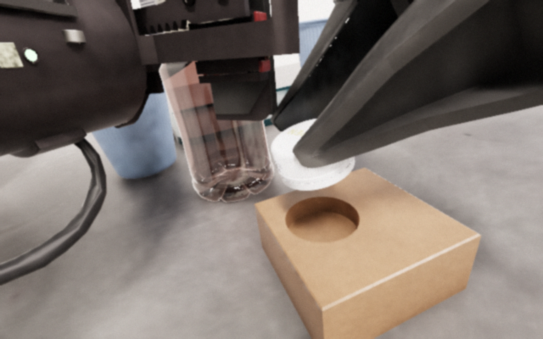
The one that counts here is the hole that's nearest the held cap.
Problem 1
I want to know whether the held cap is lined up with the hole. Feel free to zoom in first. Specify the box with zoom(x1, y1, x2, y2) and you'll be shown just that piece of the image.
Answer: zoom(220, 120, 400, 300)
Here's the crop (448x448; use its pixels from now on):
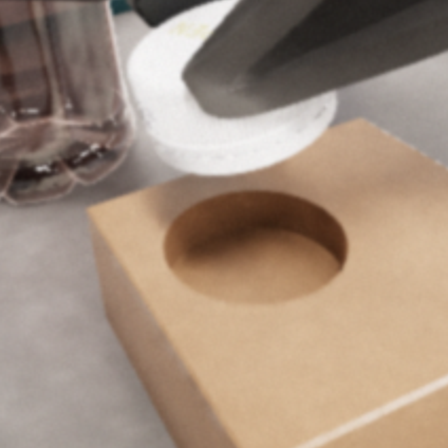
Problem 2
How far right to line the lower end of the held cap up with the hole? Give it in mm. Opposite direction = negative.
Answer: +0.8
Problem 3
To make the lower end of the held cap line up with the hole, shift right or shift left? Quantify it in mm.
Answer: 0.8 mm right
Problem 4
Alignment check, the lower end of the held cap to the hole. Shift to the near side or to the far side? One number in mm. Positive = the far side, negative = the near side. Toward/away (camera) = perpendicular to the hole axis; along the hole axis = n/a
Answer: +0.8
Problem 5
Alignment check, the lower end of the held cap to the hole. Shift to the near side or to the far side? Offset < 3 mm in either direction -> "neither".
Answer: neither
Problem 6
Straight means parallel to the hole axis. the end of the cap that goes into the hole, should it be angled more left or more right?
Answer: left
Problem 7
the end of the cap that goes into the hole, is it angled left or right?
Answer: right
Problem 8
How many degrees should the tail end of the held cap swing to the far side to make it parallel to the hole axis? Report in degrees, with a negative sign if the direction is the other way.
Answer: +4
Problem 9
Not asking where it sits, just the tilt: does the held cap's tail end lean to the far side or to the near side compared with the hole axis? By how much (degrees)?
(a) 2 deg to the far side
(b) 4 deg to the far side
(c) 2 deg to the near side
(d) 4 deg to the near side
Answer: d
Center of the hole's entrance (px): [253, 241]
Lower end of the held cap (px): [241, 117]
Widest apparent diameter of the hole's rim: 184 px
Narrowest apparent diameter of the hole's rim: 114 px
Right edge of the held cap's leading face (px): [336, 97]
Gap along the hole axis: 25.6 mm
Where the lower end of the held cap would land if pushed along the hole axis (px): [248, 243]
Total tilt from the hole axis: 12 deg
